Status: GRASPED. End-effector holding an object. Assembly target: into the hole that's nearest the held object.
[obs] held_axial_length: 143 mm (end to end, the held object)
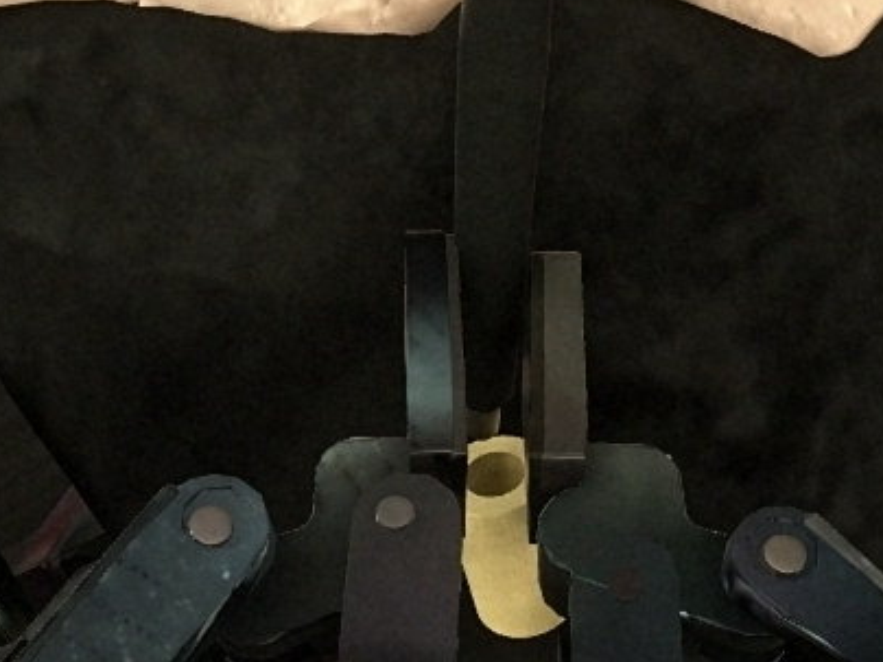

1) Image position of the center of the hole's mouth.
(494, 473)

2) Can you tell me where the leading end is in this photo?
(481, 424)

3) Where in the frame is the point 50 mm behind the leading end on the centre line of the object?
(491, 236)

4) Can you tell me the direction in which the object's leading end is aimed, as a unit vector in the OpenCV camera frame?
[-0.10, 0.51, 0.85]

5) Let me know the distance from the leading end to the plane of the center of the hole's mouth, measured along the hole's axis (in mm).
12 mm

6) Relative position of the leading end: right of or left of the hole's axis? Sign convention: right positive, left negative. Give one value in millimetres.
0

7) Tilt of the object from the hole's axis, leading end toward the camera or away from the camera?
Away

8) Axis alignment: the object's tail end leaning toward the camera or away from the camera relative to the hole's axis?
Toward

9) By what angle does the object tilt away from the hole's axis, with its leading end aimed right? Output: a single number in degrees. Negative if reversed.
-8.3

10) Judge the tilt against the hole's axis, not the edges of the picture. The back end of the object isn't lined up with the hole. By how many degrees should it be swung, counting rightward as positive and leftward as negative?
-8.3°
